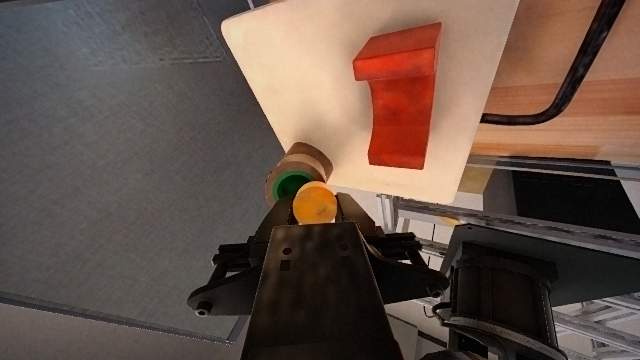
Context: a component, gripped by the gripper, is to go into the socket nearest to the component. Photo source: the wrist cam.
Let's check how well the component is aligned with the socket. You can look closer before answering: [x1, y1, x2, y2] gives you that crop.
[270, 130, 390, 250]
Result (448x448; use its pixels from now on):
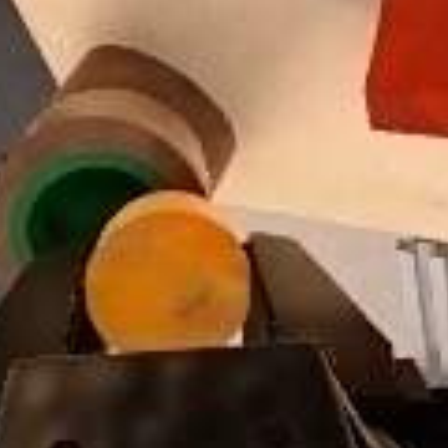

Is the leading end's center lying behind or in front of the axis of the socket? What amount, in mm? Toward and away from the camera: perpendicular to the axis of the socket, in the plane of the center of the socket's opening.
1 mm behind

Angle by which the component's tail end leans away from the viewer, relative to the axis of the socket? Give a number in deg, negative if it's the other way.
-10.4

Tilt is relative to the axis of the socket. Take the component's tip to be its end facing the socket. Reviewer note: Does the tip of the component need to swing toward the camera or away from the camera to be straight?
The tip needs to swing 10.4° toward the camera.

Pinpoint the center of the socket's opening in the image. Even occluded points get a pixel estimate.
(97, 231)

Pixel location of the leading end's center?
(168, 256)

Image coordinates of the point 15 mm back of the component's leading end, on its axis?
(168, 275)

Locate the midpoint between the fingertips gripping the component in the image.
(169, 286)

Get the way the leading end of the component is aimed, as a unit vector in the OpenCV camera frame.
[-0.03, -0.12, 0.99]

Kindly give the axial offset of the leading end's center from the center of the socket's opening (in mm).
5

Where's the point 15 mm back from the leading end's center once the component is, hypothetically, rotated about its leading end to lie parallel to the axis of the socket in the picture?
(166, 289)

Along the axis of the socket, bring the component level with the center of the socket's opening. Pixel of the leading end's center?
(168, 246)
